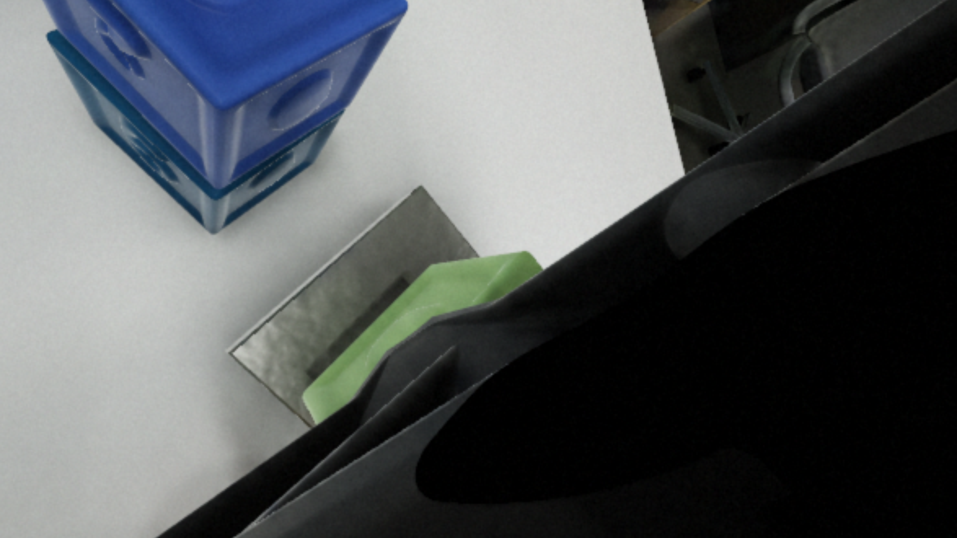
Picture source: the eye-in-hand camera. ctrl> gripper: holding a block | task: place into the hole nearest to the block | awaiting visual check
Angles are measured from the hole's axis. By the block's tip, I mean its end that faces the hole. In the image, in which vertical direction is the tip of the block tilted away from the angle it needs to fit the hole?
Up
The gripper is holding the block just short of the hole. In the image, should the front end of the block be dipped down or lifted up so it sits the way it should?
down
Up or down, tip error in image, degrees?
Up 6°
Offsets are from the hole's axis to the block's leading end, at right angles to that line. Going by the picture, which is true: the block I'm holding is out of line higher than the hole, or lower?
lower
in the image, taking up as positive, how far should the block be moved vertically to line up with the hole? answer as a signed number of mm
+5 mm
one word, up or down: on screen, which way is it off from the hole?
down
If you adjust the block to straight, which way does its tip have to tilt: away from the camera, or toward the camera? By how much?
Toward the camera, 3 degrees
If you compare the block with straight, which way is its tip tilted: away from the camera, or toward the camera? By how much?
Away from the camera, 3 degrees
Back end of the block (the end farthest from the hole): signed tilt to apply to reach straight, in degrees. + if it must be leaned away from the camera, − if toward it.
3°
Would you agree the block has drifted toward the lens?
Yes
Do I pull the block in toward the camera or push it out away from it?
Push it out away from the camera, 8 mm.
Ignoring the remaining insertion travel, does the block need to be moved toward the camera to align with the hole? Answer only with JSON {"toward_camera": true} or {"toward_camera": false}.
{"toward_camera": false}
